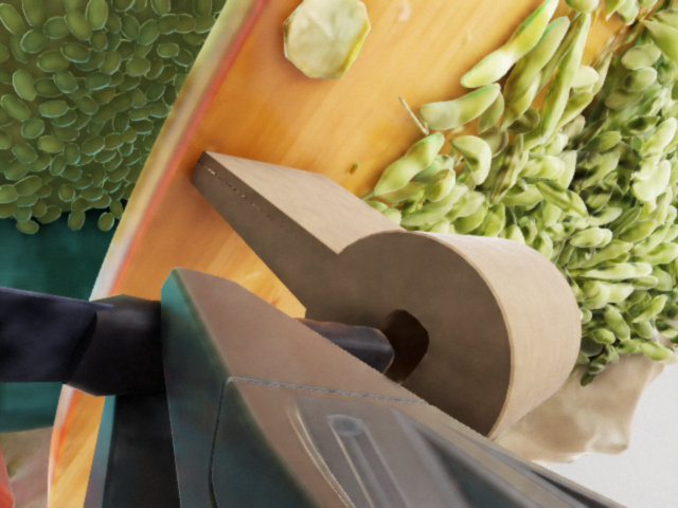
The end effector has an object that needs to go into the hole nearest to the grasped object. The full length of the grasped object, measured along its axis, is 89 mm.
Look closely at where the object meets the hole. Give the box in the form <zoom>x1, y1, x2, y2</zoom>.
<zoom>270, 270, 450, 450</zoom>
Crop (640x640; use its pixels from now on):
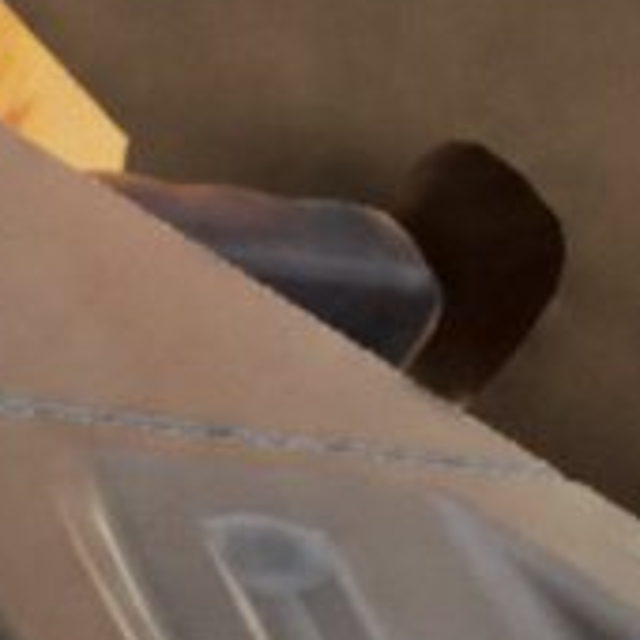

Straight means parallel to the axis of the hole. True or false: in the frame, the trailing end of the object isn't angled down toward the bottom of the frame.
True

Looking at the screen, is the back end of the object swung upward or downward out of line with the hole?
upward

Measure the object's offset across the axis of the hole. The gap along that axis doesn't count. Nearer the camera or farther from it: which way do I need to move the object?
Nearer the camera.

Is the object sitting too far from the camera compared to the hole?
Yes

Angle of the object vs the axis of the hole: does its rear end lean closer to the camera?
No

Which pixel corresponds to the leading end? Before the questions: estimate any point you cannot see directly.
(388, 330)

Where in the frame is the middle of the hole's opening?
(441, 283)

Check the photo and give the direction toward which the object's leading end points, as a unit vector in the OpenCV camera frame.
[0.68, 0.18, 0.71]

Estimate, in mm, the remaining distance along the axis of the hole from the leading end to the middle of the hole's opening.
2.5 mm

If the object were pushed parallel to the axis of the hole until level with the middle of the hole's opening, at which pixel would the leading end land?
(411, 324)
